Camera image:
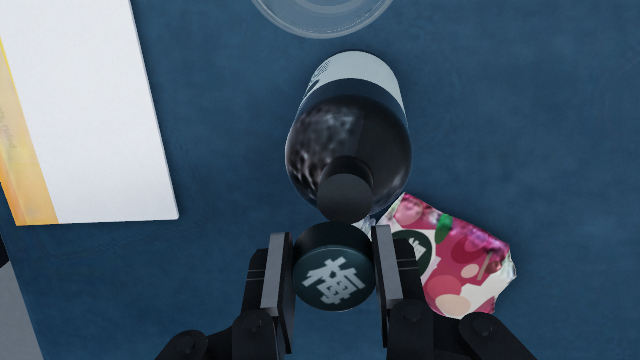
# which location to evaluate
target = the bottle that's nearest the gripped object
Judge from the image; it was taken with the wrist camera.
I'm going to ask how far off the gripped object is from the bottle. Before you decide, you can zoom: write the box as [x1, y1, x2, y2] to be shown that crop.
[240, 150, 420, 330]
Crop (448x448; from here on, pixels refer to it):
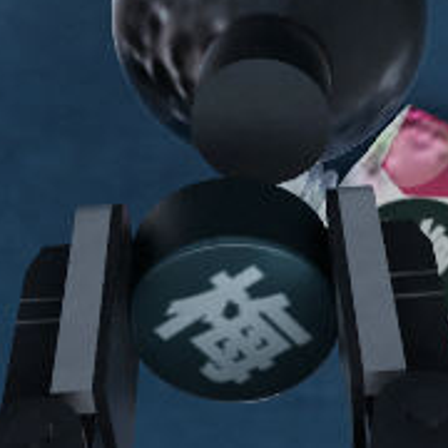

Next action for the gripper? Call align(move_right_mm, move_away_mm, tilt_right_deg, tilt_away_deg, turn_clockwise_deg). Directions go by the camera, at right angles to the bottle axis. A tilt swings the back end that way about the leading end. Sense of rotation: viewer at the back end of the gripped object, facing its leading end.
align(2.2, -5.7, -5, -6, 0)
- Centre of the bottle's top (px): (260, 123)
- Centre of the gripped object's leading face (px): (232, 258)
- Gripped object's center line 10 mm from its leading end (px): (232, 303)
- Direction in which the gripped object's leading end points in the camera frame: [0.01, -0.50, 0.86]
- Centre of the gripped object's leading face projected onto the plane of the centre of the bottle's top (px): (244, 152)
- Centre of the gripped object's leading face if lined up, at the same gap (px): (250, 227)
